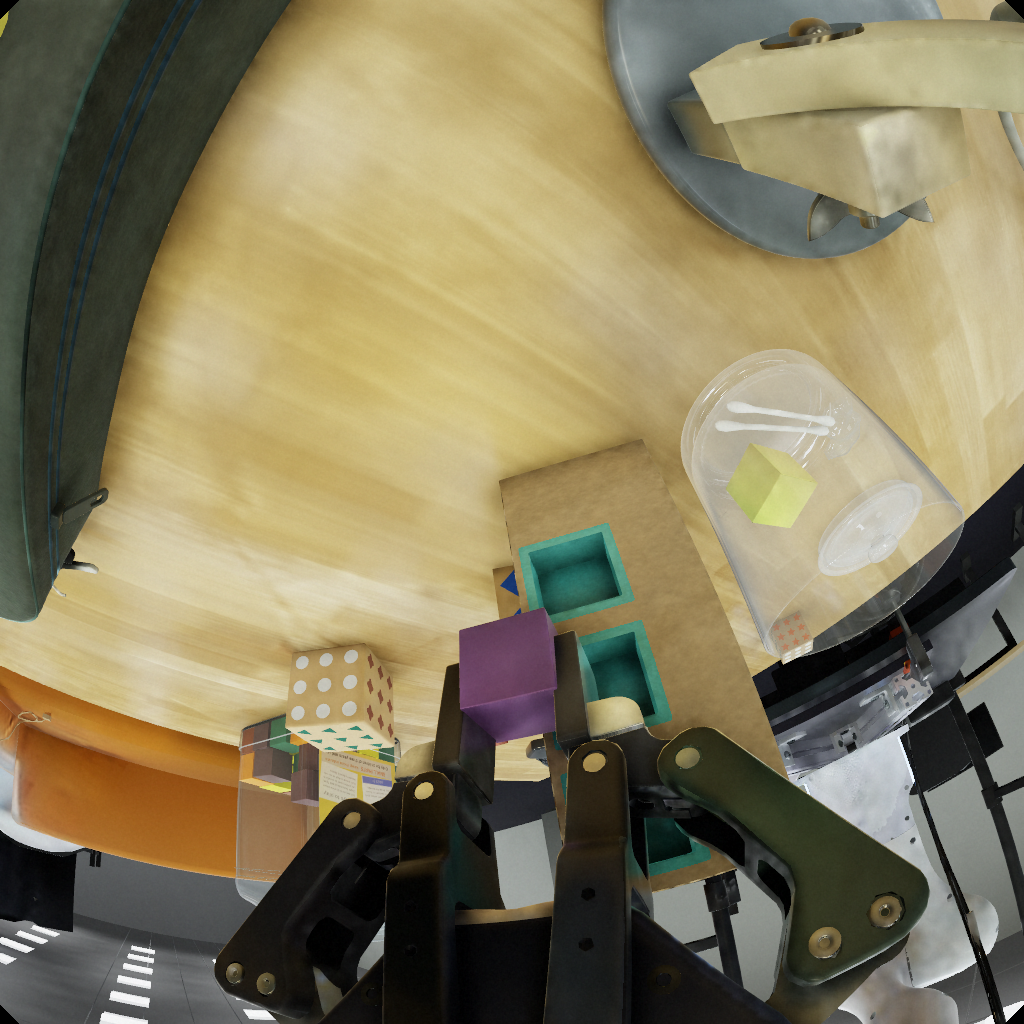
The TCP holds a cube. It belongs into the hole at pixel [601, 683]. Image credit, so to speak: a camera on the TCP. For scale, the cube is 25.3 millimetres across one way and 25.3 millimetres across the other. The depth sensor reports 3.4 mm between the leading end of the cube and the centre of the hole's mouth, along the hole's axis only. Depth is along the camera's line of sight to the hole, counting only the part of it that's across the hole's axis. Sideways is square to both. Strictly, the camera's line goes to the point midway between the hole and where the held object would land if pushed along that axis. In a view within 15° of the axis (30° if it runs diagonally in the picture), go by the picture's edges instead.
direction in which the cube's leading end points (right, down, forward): [0.34, 0.70, 0.63]

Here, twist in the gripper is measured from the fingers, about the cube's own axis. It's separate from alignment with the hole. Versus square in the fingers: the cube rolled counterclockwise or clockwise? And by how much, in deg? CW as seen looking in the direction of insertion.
1 deg clockwise
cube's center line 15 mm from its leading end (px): (516, 675)

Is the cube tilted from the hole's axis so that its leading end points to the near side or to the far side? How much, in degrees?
7 deg to the near side

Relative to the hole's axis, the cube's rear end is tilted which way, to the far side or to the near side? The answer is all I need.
far side

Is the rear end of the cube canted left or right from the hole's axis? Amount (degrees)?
2 deg left

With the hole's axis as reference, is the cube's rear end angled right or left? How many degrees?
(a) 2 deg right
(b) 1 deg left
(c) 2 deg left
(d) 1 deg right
c

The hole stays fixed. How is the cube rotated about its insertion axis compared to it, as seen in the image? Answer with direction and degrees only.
clockwise 2 degrees

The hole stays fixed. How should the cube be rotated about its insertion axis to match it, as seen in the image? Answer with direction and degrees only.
counterclockwise 2 degrees
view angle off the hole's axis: 21 deg
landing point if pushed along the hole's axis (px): (535, 701)

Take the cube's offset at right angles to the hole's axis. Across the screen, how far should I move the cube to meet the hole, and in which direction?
20.0 mm to the right
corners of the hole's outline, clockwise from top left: (548, 654), (634, 631), (658, 712), (564, 737)
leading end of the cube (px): (533, 697)
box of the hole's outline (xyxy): [548, 631, 658, 737]

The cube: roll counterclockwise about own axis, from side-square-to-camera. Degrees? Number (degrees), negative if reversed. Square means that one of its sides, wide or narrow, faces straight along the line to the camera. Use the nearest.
-26
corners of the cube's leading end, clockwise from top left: (491, 671), (568, 652), (580, 725), (496, 743)
